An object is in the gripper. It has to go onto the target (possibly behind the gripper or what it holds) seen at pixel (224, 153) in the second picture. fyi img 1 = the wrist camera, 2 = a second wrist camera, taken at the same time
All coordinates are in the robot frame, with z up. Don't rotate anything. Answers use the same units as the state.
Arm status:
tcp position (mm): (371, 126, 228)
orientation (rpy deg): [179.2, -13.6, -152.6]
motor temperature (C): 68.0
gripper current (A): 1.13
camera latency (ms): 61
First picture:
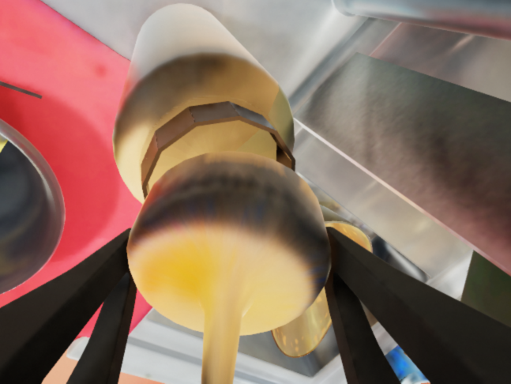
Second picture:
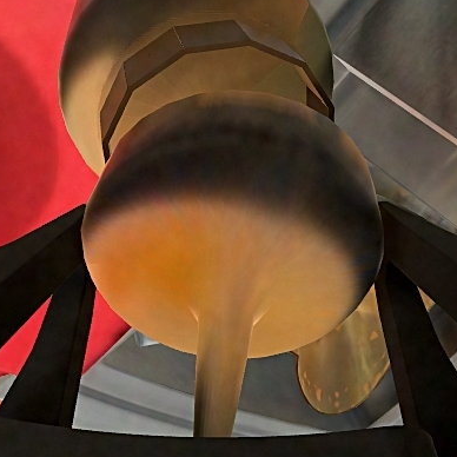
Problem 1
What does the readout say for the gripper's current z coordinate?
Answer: 228 mm

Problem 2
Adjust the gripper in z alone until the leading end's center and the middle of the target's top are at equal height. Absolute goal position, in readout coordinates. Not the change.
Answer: (371, 126, 218)
